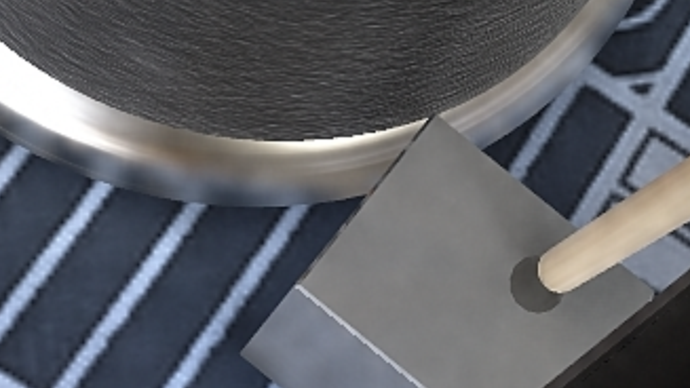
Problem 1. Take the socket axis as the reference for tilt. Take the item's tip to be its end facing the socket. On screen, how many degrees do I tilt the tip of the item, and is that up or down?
2°, down
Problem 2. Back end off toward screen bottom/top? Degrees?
Toward screen bottom, 2°
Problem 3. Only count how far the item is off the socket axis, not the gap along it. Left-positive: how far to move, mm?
1.7 mm
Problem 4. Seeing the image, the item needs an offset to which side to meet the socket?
The left
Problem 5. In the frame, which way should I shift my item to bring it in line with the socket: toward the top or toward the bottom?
bottom
